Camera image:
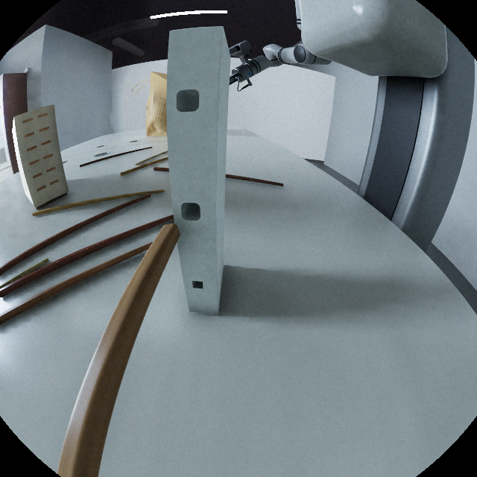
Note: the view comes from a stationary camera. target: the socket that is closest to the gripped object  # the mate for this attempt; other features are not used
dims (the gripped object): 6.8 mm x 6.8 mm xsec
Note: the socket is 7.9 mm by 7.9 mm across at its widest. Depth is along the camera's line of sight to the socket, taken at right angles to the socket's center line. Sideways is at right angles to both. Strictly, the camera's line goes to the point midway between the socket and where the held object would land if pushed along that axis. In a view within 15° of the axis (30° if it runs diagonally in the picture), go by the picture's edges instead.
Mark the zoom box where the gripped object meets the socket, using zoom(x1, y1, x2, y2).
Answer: zoom(100, 170, 210, 280)
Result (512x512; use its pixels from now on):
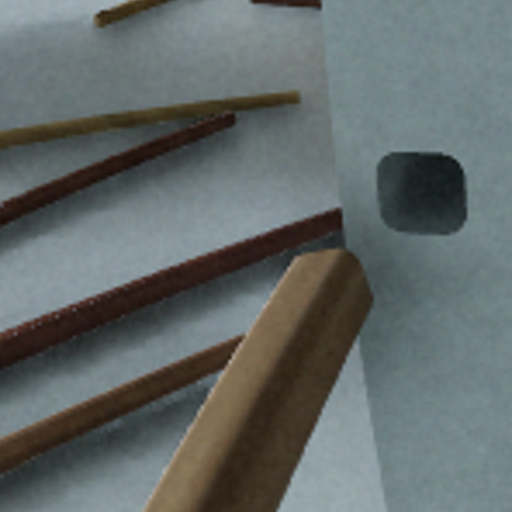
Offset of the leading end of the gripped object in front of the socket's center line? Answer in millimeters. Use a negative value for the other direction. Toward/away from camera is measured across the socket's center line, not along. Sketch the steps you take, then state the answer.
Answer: Leading end at [334, 279], socket at [421, 194]
Gap along the axis ≈ 3.9 mm
Pushed straight in, it lands at [347, 257]
Its miss has a component of 89.9 px away from the viewer
Scale that way ≈ 9.43 px/mm
Offset = 89.9 / 9.43 = 9.5 mm
So: -9.5
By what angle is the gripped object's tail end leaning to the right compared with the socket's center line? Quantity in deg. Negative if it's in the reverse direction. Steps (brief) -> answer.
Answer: Leading end at [334, 279]
10 mm back along its center line: [298, 345]
If it were straight, that would be at [300, 347]
The difference has a component of 2.2 px to the left
At about 12.36 px/mm, that's 2.2 / 12.36 = 0.2 mm
Its tail end leans asin(0.2 / 10) = 1° that way, so its leading end points to the right
So: -1
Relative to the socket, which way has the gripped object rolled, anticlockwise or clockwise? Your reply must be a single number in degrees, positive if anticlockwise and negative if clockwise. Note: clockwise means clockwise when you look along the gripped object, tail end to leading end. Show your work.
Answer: Across its leading end, its midline runs from [301, 285] to [369, 274]
Matched to the socket, that would run from [299, 277] to [371, 282]
So it's rolled about 13° anticlockwise
So: 13
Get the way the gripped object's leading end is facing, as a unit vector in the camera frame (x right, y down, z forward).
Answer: [0.03, -0.55, 0.83]
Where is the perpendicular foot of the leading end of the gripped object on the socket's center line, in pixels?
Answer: [411, 215]
